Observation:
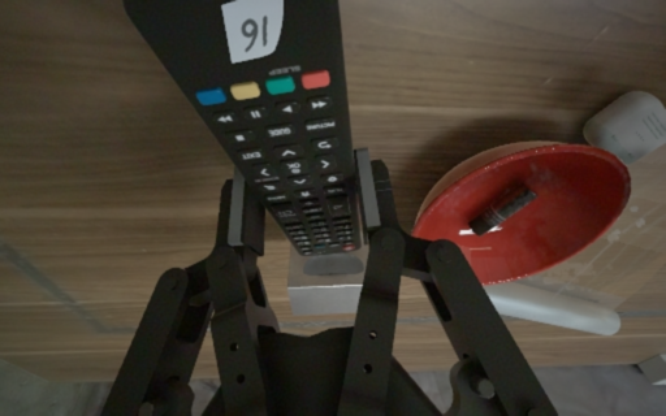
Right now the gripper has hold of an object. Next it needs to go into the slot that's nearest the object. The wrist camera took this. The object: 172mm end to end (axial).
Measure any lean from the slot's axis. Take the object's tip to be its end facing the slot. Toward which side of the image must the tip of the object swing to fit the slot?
Left

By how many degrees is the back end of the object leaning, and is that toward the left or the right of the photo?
7°, toward the left.

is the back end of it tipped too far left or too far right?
left

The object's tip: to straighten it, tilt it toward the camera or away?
Toward, by 16°.

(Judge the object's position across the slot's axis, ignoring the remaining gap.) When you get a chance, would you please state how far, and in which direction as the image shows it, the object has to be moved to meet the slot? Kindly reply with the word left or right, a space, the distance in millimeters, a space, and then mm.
right 1.9 mm

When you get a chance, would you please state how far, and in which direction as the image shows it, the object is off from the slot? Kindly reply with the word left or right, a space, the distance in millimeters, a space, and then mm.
left 1.9 mm

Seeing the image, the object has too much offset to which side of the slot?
The left
